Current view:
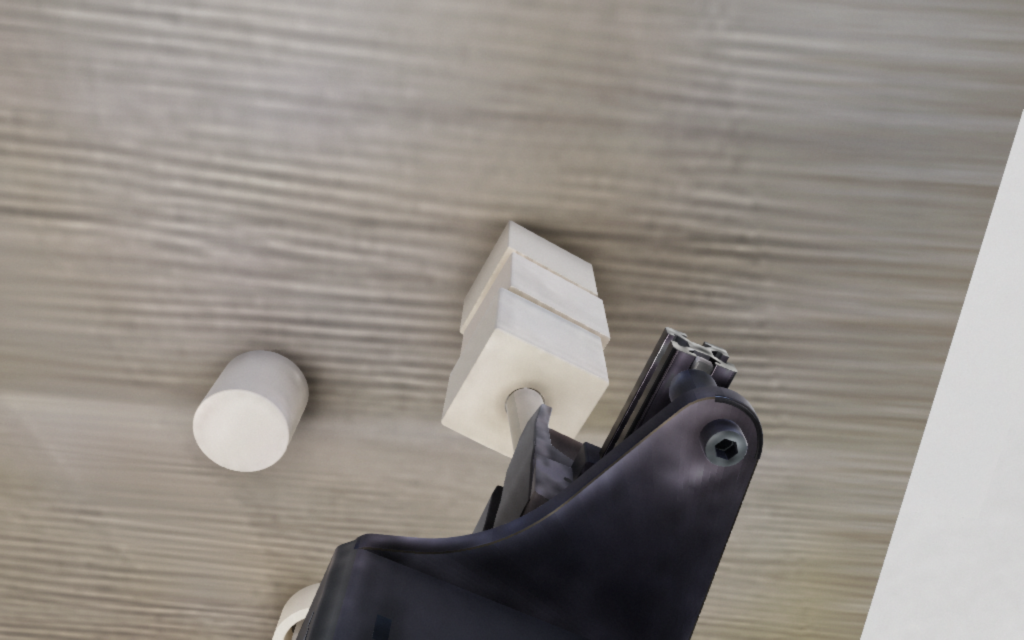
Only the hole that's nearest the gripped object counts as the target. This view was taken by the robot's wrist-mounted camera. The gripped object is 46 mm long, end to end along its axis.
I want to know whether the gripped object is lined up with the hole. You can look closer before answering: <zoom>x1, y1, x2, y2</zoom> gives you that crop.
<zoom>500, 360, 600, 460</zoom>
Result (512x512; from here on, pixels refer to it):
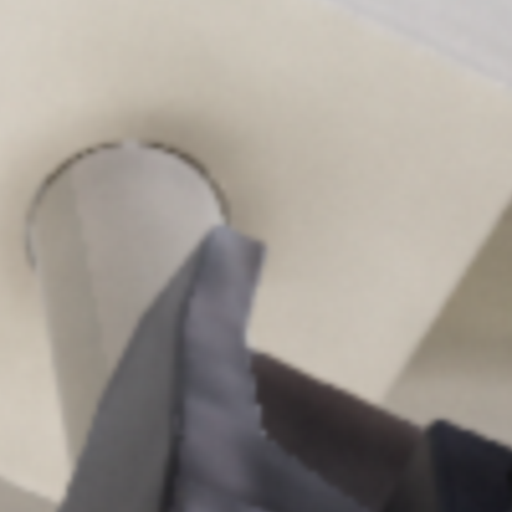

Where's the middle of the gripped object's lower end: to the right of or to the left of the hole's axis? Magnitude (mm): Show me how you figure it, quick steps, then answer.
Leading end at [126, 227], hole at [129, 233]
Gap along the axis ≈ 4.3 mm
Pushed straight in, it lands at [126, 184]
Its miss has a component of 3.8 px to the left
Scale that way ≈ 21.67 px/mm
Offset = 3.8 / 21.67 = 0.2 mm
So: Left, 0.2 mm

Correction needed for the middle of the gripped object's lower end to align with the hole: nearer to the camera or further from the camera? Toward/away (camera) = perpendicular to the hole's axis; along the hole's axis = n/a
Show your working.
Leading end at [126, 227], hole at [129, 233]
Gap along the axis ≈ 4.3 mm
Pushed straight in, it lands at [126, 184]
Its miss has a component of 49.1 px nearer to the camera
Scale that way ≈ 19.39 px/mm
Offset = 49.1 / 19.39 = 2.5 mm
So: Further

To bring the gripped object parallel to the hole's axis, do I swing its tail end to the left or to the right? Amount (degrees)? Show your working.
Leading end at [126, 227]
10 mm back along its center line: [146, 327]
If it were straight, that would be at [125, 333]
The difference has a component of 20.8 px to the right
At about 23.05 px/mm, that's 20.8 / 23.05 = 0.9 mm
Its tail end leans asin(0.9 / 10) = 5° that way, so its leading end points to the left
So: Left, 5 degrees
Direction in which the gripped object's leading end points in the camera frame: [-0.08, -0.35, 0.93]
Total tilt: 5 degrees
